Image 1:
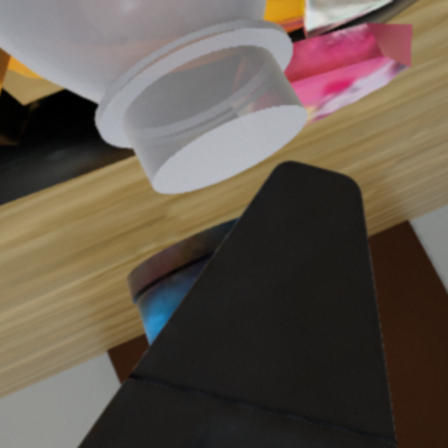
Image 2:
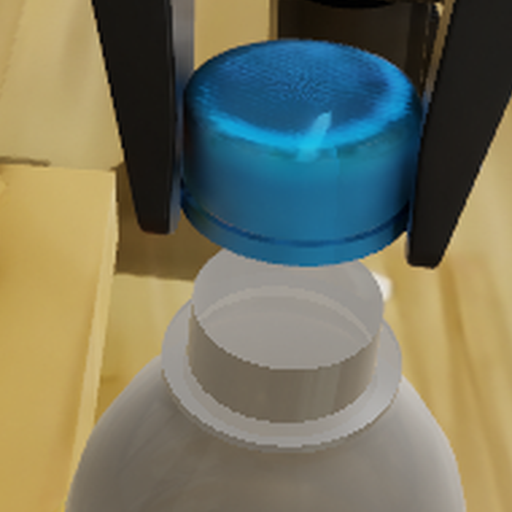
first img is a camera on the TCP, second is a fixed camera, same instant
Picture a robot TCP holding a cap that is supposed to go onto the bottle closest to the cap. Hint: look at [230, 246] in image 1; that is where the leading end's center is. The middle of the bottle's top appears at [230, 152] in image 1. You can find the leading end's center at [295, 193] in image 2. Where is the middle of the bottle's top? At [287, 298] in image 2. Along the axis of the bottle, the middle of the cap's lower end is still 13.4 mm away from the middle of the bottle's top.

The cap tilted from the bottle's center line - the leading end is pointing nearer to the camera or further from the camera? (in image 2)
Nearer
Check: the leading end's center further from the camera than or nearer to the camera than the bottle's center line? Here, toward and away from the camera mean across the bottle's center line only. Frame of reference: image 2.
Further
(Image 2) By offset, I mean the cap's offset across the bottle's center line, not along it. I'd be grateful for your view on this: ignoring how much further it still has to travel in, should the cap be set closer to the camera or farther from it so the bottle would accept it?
closer
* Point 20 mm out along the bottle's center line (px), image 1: [288, 270]
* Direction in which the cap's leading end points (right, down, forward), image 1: [-0.33, -0.90, 0.27]
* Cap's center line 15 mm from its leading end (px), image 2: [300, 97]
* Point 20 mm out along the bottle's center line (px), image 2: [293, 184]
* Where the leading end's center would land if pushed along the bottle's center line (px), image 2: [291, 266]
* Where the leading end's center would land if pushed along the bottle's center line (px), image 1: [193, 166]
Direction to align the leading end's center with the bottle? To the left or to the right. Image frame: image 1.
Right
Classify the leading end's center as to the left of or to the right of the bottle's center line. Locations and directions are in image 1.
Left
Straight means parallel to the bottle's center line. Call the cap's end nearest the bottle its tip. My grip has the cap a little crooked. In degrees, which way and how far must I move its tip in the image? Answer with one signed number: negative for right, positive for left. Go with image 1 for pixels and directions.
5°
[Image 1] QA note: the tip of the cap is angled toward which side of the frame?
Right
